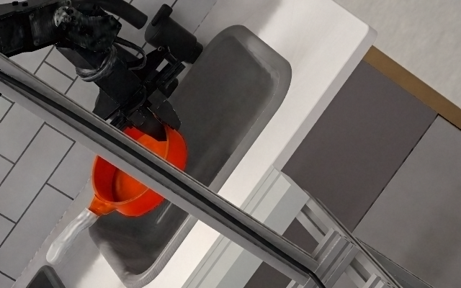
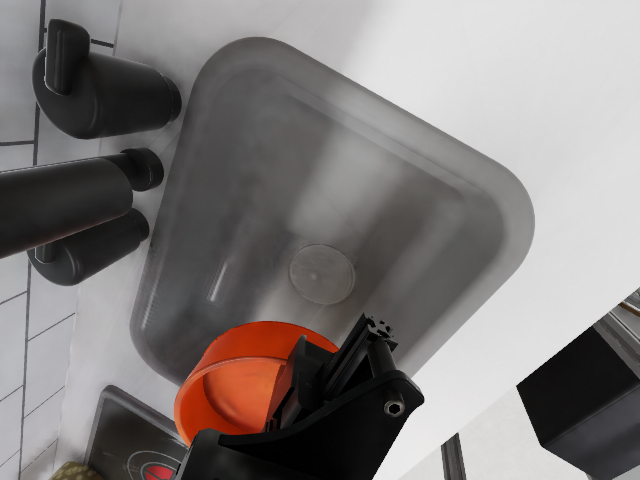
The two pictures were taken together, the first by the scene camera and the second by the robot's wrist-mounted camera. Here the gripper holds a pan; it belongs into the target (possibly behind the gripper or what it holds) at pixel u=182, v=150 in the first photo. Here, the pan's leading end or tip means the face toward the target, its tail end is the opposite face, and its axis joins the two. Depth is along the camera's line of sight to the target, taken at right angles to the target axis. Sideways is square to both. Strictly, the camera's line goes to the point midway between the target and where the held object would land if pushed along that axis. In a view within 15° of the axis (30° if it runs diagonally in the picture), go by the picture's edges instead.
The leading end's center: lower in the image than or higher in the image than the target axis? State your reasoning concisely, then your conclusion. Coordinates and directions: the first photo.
Leading end at [148, 171], target at [182, 150]
Gap along the axis ≈ 25.4 mm
Pushed straight in, it lands at [169, 185]
Its miss has a component of 35.6 px down in the image
Scale that way ≈ 1.12 px/mm
Offset = 35.6 / 1.12 = 31.8 mm
Answer: lower
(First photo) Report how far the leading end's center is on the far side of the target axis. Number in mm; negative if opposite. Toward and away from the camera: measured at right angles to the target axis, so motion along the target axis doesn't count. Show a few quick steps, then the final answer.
The first photo: leading end at [148, 171], target at [182, 150]
The second photo: leading end at [274, 384], target at [280, 304]
Let g be the gap along the axis, d the offset away from the first photo's camera, and s the offset downward in the first photo
s ≈ 31.8 mm
In the first photo it looks 15.2 mm out along the axis: 0.89 g + 0.45 d = 15.2
In the second photo it looks 21.6 mm across the axis (right is positive): -0.98 d + 0.17 s = 21.6
Solving: g = 25.4 mm, d = -16.5 mm
Answer: -16.5
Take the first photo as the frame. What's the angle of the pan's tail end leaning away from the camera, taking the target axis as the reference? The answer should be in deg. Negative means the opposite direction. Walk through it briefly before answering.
Leading end at [148, 171]
10 mm back along its center line: [140, 166]
If it were straight, that would be at [139, 166]
The difference has a component of 1.1 px towards the camera
At about 0.5 px/mm, that's 1.1 / 0.5 = 2.2 mm
Its tail end leans asin(2.2 / 10) = 13° that way, so its leading end points away from the camera
Answer: -13
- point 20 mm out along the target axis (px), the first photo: [165, 140]
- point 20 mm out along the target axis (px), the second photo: [266, 324]
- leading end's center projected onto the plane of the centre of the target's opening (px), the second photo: [289, 352]
